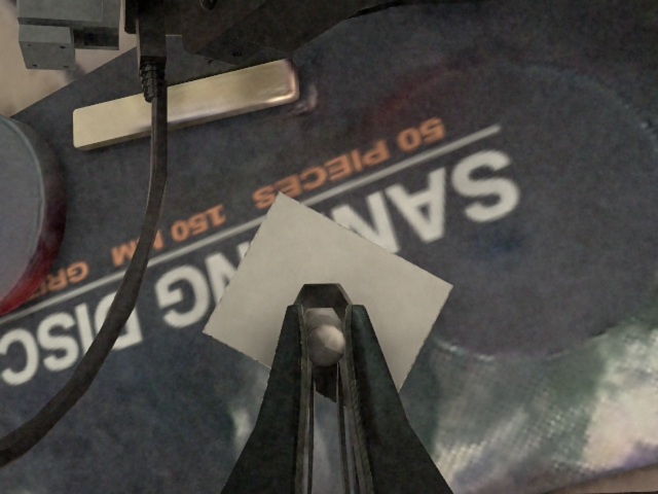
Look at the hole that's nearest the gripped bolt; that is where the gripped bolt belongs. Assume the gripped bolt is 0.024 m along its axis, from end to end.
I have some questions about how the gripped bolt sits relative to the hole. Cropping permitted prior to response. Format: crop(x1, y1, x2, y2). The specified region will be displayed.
crop(220, 250, 390, 420)
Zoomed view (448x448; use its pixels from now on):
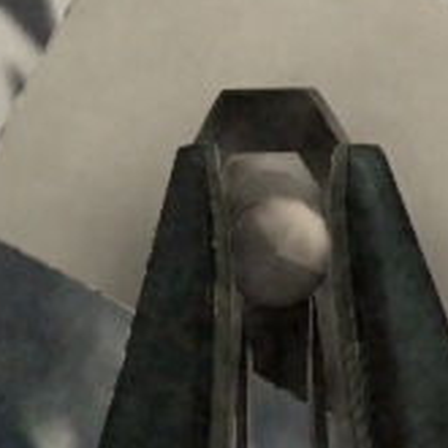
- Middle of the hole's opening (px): (273, 168)
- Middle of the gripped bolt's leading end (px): (264, 207)
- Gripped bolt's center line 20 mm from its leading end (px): (277, 246)
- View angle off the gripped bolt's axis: 10°
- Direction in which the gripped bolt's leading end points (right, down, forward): [-0.07, -0.03, 1.00]
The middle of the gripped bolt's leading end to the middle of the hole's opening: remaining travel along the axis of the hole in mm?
Can't tell exactly from nearly end-on: probably 0 to 9 mm. A look from the side would settle it.
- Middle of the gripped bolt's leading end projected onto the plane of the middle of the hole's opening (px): (264, 206)
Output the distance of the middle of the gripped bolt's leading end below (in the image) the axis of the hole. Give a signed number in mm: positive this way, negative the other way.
3.5
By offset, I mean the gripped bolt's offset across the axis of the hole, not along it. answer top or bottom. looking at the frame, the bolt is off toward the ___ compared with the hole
bottom
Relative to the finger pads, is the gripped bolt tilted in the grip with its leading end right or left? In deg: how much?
Left, 2°
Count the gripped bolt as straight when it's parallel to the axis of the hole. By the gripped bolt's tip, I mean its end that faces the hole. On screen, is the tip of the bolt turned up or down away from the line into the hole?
up
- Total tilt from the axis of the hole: 5°
